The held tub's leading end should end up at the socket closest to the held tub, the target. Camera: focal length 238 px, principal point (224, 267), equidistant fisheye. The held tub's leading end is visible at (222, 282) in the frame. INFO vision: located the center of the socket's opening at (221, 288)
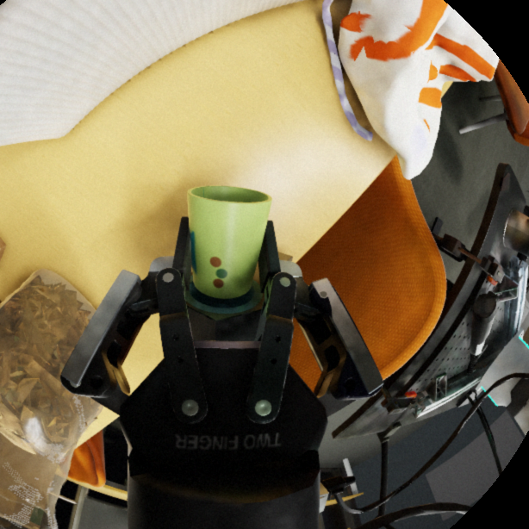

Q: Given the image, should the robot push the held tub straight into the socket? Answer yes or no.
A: No. Swing the held tub's back end 3 deg to the far side, pivoting on its leading end. Move the held tub 2.0 mm to the near side. Then guide it straight in.
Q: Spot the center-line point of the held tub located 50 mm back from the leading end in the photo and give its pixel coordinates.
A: (229, 202)
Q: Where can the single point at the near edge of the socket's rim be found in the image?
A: (220, 307)
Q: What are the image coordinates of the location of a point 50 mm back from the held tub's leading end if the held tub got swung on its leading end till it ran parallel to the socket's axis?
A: (228, 201)
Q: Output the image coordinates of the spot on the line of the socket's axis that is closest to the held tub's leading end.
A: (222, 283)
